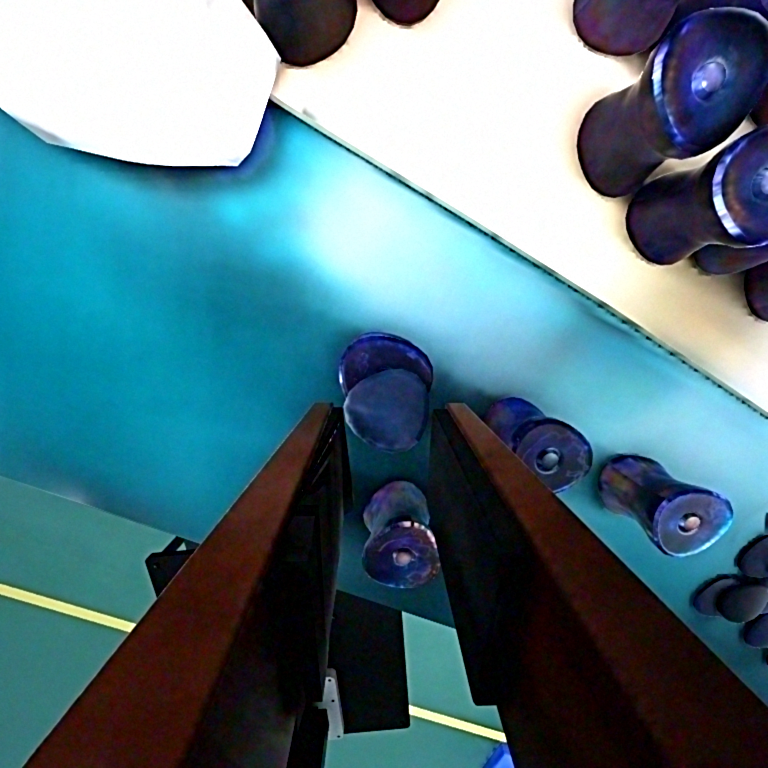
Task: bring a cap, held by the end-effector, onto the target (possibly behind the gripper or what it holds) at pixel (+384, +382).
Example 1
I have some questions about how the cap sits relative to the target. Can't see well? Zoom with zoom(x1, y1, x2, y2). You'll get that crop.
zoom(260, 310, 490, 540)
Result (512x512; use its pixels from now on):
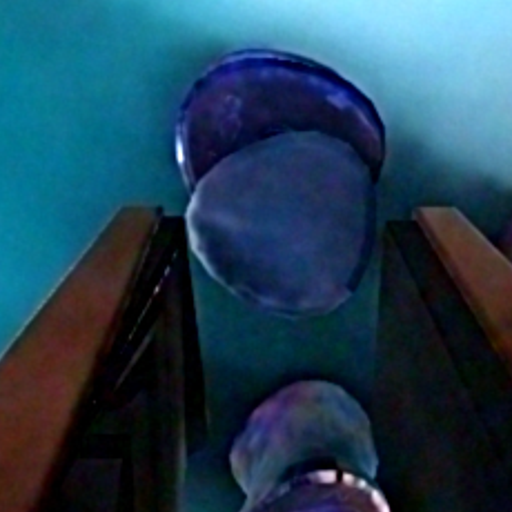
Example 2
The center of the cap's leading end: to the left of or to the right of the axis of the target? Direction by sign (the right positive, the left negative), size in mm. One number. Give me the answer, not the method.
0.0
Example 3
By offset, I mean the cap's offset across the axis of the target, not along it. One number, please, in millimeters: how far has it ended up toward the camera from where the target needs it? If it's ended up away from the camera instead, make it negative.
-6.2 mm
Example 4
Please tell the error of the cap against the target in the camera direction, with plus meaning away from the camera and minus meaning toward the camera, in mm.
+6.2 mm
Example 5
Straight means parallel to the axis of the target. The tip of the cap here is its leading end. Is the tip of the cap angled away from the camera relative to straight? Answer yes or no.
yes
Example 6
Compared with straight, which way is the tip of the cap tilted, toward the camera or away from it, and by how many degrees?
Away from the camera, 6°
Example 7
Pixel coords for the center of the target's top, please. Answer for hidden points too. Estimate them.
[277, 160]
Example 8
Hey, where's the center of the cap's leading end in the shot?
[286, 222]
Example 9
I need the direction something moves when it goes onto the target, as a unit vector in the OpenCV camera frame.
[-0.03, -0.22, 0.97]
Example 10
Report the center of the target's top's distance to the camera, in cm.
6.6 cm
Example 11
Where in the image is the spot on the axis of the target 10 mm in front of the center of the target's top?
[280, 183]
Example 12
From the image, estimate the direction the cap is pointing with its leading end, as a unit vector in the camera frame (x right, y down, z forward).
[-0.03, -0.12, 0.99]
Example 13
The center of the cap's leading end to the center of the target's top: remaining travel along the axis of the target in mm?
Can't tell exactly from nearly end-on: about 0 to 9 mm. A side view would help.
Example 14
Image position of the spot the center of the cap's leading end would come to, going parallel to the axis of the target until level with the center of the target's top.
[285, 213]
